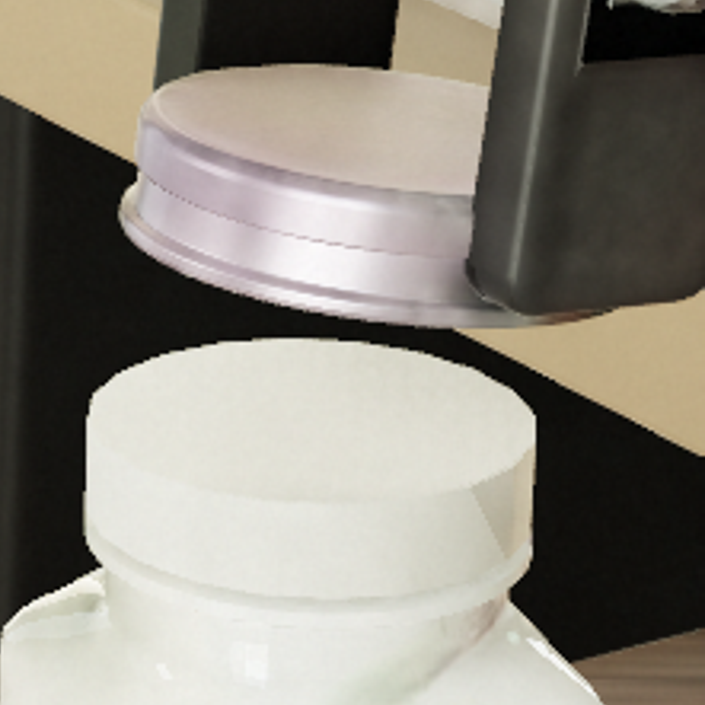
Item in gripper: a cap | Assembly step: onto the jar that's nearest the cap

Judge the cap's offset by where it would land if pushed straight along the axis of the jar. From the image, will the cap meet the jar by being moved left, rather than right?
Yes
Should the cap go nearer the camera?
No
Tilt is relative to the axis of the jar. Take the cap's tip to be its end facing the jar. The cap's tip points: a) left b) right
a
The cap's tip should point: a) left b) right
b
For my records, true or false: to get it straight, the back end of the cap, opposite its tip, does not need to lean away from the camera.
True
